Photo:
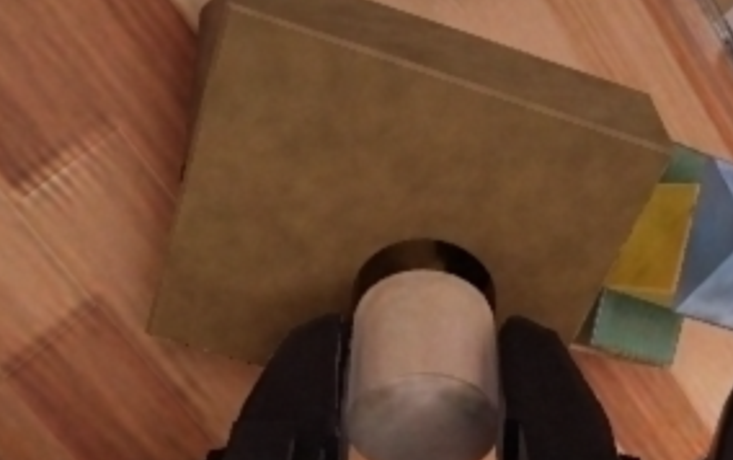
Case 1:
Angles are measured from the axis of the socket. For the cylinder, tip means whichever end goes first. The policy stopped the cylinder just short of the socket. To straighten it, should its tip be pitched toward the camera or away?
Its tip should be pitched away from the camera.
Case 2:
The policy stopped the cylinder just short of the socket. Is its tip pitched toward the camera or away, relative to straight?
Its tip is pitched toward the camera.
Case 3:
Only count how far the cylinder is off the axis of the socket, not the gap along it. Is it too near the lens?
No
